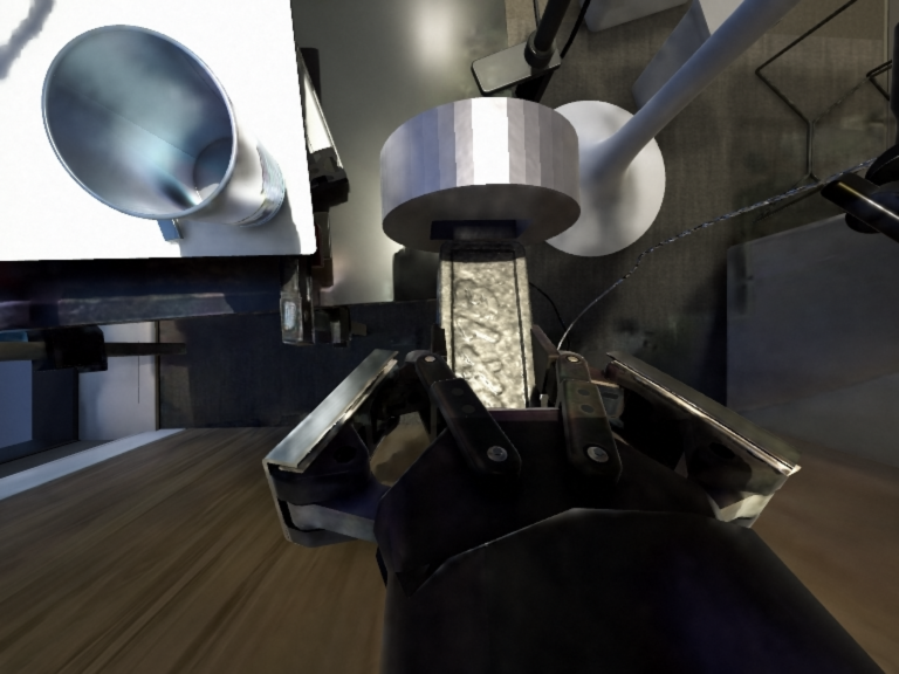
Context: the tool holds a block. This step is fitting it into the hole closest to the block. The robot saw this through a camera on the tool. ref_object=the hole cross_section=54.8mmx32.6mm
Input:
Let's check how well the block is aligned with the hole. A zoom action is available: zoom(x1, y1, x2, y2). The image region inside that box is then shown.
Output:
zoom(320, 140, 640, 460)
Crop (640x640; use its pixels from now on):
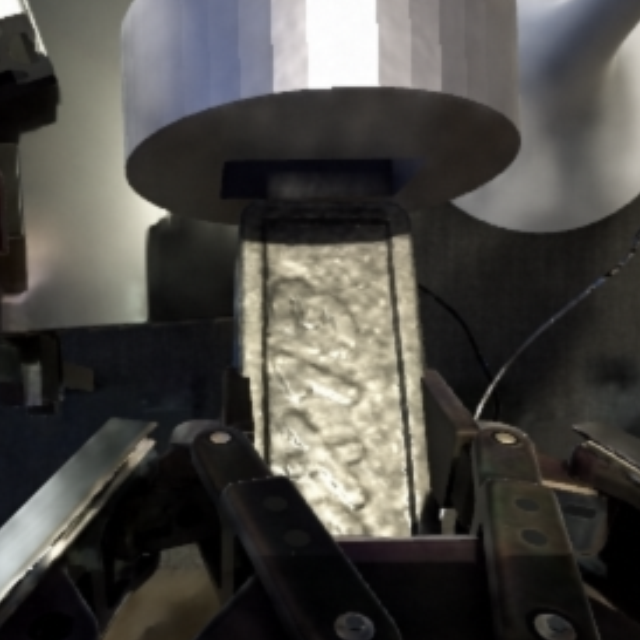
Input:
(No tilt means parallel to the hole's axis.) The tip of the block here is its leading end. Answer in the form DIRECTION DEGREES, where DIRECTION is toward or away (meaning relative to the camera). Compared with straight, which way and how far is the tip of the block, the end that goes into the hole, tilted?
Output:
away 18.7
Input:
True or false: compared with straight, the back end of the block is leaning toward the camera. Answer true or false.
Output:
true
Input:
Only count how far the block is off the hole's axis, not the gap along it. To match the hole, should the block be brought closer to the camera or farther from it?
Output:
Closer
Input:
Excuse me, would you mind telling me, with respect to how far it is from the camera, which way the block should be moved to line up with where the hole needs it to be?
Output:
Nearer the camera
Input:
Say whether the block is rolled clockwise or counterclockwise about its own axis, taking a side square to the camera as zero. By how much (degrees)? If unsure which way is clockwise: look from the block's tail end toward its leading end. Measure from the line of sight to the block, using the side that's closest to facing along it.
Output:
Clockwise, 10.5 deg
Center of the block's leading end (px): x=317, y=224
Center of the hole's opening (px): x=316, y=180
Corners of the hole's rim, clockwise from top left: x=221, y=160, x=430, y=157, x=394, y=196, x=220, y=199
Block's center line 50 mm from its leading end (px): x=324, y=374
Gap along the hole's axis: 8.0 mm
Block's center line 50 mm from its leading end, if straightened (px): x=323, y=383
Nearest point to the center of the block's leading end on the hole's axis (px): x=317, y=208
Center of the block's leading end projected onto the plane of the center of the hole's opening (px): x=316, y=198
